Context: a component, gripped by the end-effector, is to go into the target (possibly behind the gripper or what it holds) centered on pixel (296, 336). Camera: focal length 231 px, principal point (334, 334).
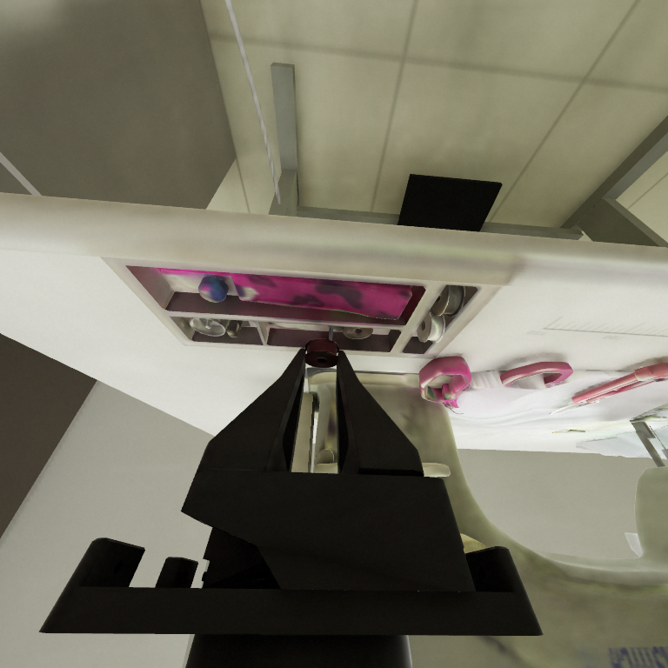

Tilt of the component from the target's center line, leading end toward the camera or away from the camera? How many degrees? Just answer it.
away, 1°

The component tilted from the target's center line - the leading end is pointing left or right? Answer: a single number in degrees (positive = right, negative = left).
+1

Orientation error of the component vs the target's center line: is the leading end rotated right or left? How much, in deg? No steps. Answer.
right, 1°

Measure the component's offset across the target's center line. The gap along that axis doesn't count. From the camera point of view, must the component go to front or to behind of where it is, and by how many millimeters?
To behind, 11 mm

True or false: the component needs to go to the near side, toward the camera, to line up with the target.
False
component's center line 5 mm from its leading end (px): (321, 355)
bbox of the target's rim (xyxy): [257, 321, 330, 348]
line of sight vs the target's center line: 58°
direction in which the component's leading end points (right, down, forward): [0.04, -0.83, 0.56]
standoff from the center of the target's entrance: 0.013 m
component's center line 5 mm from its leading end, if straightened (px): (321, 355)
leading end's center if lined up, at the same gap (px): (293, 353)
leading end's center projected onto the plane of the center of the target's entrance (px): (323, 329)
